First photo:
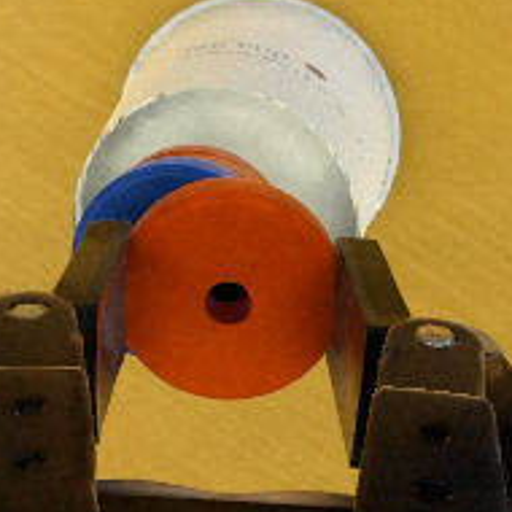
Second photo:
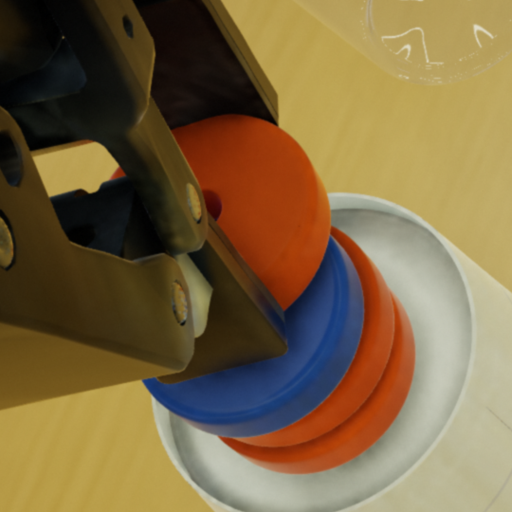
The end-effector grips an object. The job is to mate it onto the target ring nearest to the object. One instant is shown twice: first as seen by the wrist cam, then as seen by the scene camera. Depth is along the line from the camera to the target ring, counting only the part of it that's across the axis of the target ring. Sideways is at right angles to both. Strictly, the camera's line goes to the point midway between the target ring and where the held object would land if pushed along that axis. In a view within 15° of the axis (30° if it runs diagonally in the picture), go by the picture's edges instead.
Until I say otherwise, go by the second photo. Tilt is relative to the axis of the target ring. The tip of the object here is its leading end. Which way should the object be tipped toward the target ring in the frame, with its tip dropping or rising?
rising
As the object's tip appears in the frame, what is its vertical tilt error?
Tip tilted down
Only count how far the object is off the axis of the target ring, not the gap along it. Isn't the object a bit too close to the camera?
No
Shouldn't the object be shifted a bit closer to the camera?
Yes
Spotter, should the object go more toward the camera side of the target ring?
Yes
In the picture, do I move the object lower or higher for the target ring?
Move it lower in the picture.
